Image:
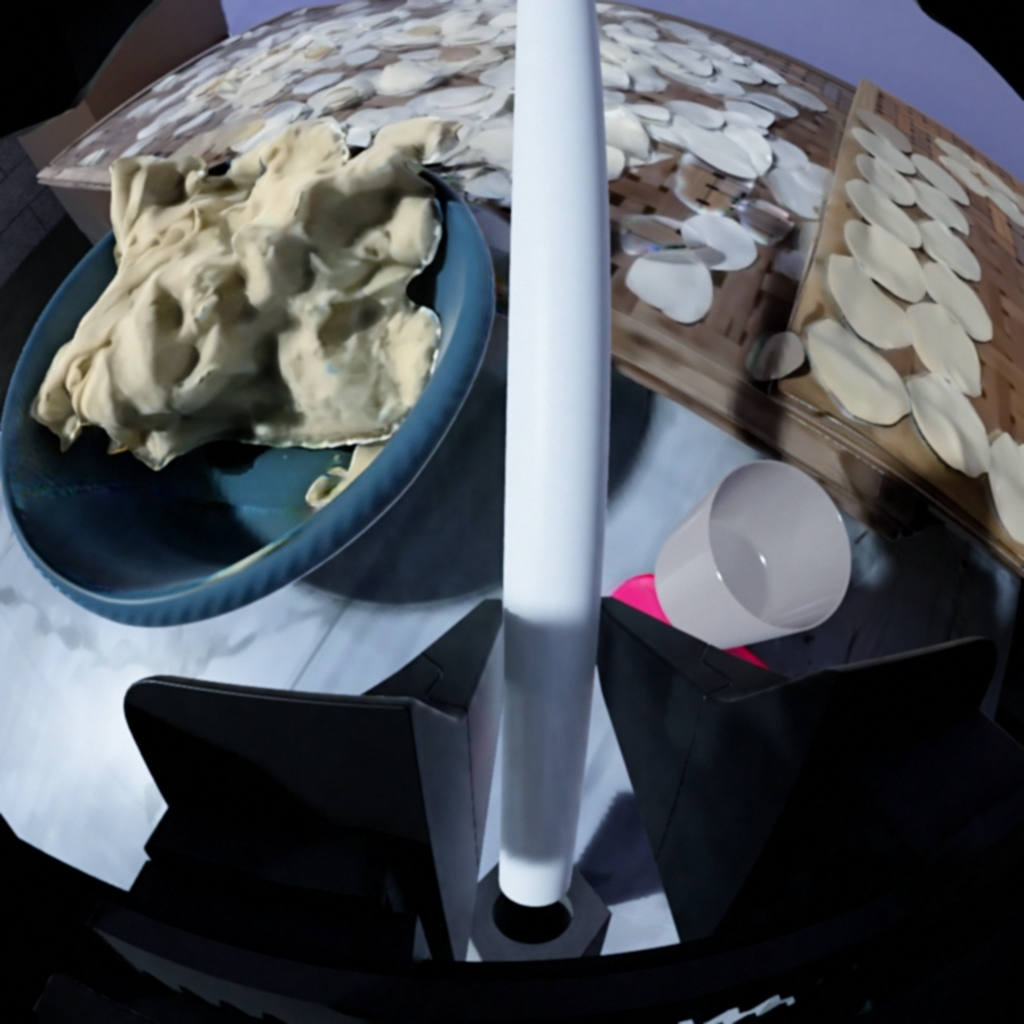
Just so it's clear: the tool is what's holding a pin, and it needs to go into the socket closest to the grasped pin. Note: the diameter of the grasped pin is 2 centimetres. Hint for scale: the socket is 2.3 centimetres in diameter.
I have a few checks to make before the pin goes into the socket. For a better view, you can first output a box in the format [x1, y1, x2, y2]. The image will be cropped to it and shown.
[390, 660, 690, 960]
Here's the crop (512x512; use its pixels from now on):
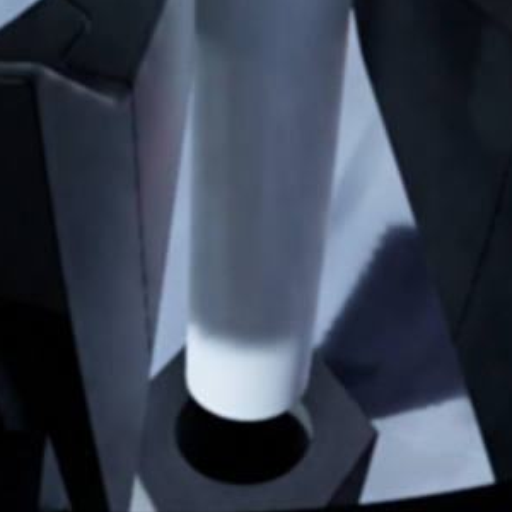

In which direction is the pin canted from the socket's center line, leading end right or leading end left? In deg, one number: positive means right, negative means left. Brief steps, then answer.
Leading end at (247, 376)
50 mm back along its center line: (263, 149)
If it were straight, that would be at (254, 171)
The difference has a component of 8.3 px right
At about 7.48 px/mm, that's 8.3 / 7.48 = 1.1 mm
Its back end leans asin(1.1 / 50) = 1° that way, so its leading end points left
Answer: -1

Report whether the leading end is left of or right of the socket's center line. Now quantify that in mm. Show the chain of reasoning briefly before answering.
Leading end at (247, 376), socket at (243, 429)
Gap along the axis ≈ 8.8 mm
Pushed straight in, it lands at (246, 402)
Its miss has a component of 1.8 px right
Scale that way ≈ 5.89 px/mm
Offset = 1.8 / 5.89 = 0.3 mm
Answer: 0.3 mm right

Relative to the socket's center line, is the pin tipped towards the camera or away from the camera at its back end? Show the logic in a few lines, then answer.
Leading end at (247, 376)
50 mm back along its center line: (263, 149)
If it were straight, that would be at (254, 171)
The difference has a component of 23.7 px away from the camera
At about 4.79 px/mm, that's 23.7 / 4.79 = 4.9 mm
Its back end leans asin(4.9 / 50) = 6° that way, so its leading end points towards the camera
Answer: away

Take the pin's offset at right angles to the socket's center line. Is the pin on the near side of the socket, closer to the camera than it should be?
No

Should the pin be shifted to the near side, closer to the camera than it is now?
Yes
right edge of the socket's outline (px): (312, 430)
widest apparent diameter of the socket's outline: 138 px
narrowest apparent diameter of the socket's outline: 106 px
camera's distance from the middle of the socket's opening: 15.9 cm
